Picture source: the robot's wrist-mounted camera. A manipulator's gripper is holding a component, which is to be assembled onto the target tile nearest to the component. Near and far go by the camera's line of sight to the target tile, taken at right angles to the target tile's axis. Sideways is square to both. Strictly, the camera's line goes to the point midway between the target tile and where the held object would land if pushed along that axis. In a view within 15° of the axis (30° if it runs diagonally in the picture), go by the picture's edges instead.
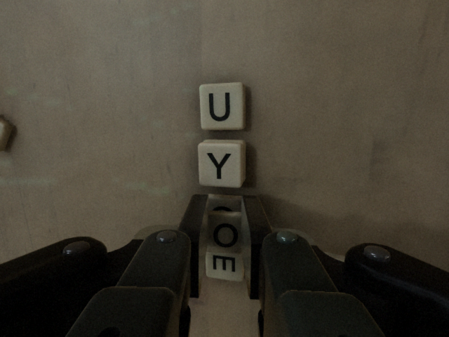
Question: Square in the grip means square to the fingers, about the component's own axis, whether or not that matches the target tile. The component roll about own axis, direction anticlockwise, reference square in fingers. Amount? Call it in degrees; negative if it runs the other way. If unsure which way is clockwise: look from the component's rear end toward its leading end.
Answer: 0
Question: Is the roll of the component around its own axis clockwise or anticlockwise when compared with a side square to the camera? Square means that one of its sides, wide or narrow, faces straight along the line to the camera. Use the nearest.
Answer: anticlockwise
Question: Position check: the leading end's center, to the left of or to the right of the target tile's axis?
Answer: right
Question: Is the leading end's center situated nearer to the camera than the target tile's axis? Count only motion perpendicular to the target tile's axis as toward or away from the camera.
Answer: no
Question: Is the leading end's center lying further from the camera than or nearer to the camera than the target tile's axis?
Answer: further
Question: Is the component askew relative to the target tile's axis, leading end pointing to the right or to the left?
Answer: left
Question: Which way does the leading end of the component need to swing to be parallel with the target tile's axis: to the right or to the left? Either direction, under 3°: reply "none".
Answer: right
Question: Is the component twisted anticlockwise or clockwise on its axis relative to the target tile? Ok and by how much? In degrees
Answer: clockwise, 3°
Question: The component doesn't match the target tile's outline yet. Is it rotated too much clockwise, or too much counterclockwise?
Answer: It's rotated too much clockwise.
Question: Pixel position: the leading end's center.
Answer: (225, 230)
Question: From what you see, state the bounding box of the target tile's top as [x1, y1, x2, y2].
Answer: [202, 196, 243, 237]
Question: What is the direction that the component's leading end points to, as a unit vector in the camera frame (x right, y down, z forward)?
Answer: [0.05, -0.24, 0.97]
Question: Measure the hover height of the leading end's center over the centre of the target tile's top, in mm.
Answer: 2.9 mm
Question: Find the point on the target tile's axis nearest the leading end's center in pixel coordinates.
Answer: (221, 219)
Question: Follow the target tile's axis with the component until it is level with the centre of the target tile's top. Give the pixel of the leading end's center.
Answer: (226, 227)
